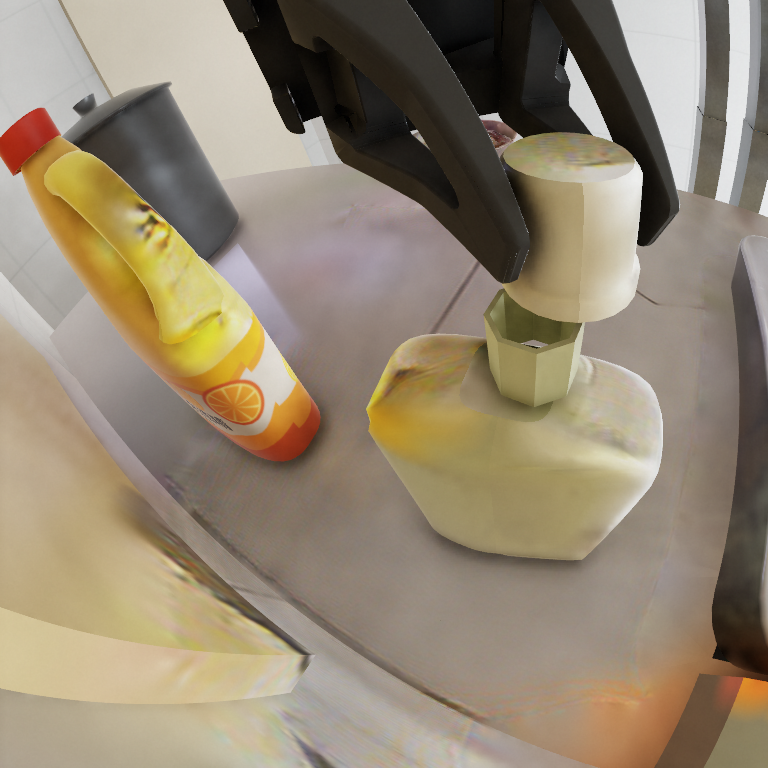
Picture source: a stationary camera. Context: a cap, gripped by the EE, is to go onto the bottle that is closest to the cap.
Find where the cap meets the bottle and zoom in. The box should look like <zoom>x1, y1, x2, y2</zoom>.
<zoom>390, 70, 750, 430</zoom>
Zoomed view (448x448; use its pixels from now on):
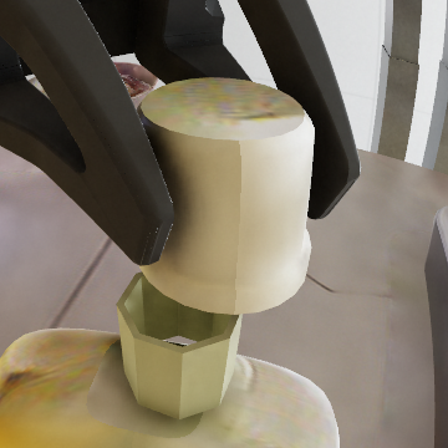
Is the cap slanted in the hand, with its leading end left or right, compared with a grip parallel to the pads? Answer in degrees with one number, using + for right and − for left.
2
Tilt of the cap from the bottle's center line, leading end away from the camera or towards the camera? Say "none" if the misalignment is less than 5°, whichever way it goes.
none
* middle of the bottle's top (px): (180,303)
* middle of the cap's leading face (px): (222,250)
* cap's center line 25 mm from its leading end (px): (223,113)
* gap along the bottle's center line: 12.7 mm
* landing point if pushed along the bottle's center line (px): (219,303)
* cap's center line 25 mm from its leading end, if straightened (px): (223,112)
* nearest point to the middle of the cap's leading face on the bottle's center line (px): (179,250)
